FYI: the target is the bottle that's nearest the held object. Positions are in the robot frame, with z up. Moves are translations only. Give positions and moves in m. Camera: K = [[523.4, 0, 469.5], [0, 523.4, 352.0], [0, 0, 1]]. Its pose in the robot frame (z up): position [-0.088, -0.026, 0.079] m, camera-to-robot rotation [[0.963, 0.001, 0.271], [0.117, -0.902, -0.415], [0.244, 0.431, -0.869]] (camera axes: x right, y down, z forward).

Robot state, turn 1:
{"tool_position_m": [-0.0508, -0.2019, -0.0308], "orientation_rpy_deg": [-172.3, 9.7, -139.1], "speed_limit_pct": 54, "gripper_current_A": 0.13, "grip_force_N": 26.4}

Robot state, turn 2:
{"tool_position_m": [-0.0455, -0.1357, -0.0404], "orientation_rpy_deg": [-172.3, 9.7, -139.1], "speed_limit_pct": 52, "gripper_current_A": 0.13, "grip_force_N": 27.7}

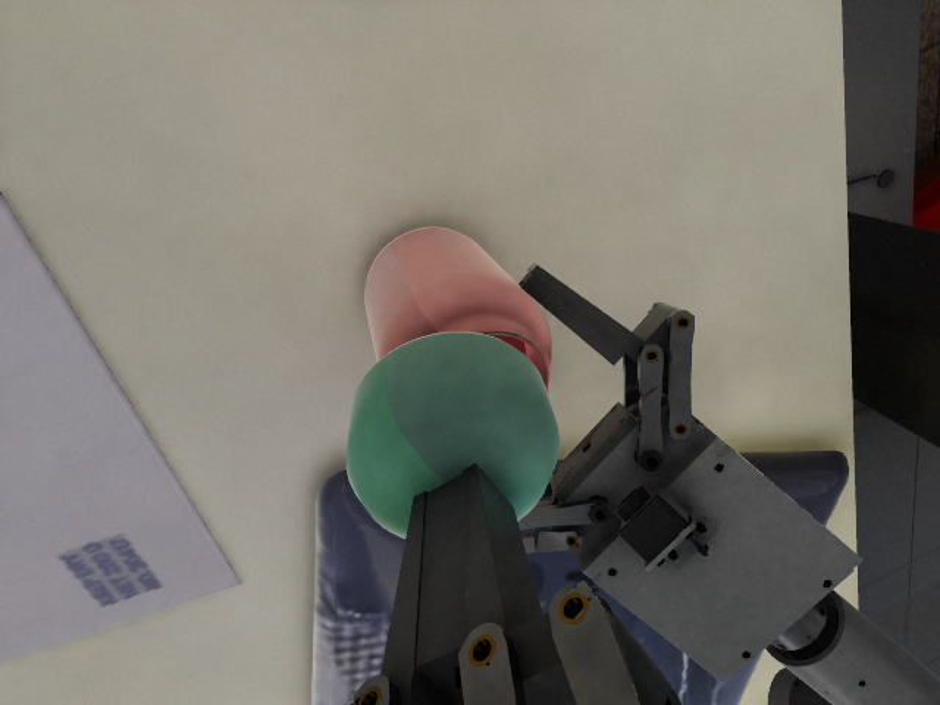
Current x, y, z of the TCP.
[-0.0455, -0.1357, -0.0404]

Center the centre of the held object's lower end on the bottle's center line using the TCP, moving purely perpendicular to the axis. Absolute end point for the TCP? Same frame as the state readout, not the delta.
[-0.0289, -0.1329, -0.0404]

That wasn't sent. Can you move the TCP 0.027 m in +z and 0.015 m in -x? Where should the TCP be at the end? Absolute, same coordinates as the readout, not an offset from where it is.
[-0.0605, -0.1357, -0.0134]

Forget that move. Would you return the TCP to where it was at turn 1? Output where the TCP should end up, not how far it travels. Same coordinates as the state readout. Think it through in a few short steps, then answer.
Now at [-0.0455, -0.1357, -0.0404]
Move by [-0.0053, -0.0662, 0.0096]
x: -0.0455 - 0.0053 = -0.0508
y: -0.1357 - 0.0662 = -0.2019
z: -0.0404 + 0.0096 = -0.0308
So: [-0.0508, -0.2019, -0.0308]
